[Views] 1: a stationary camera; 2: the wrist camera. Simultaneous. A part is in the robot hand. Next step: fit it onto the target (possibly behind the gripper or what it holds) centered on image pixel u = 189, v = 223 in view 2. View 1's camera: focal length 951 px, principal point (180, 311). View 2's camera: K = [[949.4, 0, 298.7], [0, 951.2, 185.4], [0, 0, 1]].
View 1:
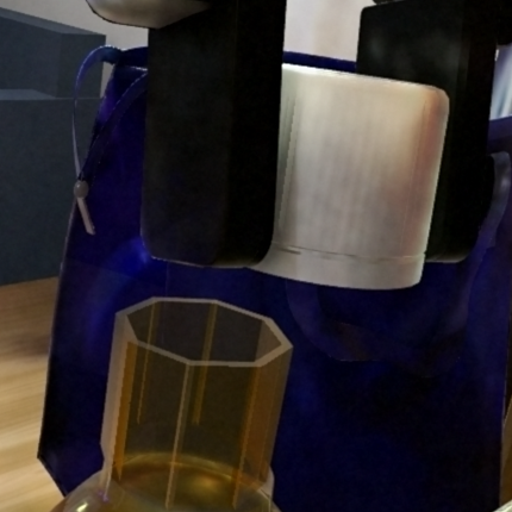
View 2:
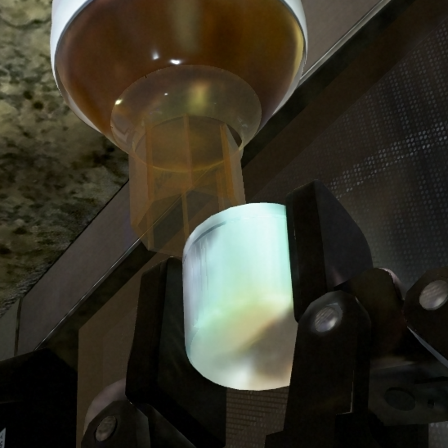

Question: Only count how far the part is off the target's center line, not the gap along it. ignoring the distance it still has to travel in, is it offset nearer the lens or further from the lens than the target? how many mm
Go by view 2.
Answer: nearer the lens, 2.6 mm

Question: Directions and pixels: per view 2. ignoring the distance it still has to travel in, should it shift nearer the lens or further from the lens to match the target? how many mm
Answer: further from the lens, 2.6 mm

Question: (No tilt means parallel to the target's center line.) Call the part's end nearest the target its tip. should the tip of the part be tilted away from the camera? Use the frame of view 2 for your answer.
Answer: no

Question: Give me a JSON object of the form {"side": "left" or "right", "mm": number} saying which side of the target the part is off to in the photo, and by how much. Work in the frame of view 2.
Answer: {"side": "right", "mm": 13.2}

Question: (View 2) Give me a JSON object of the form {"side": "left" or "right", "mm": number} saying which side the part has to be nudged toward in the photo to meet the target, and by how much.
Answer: {"side": "left", "mm": 13.2}
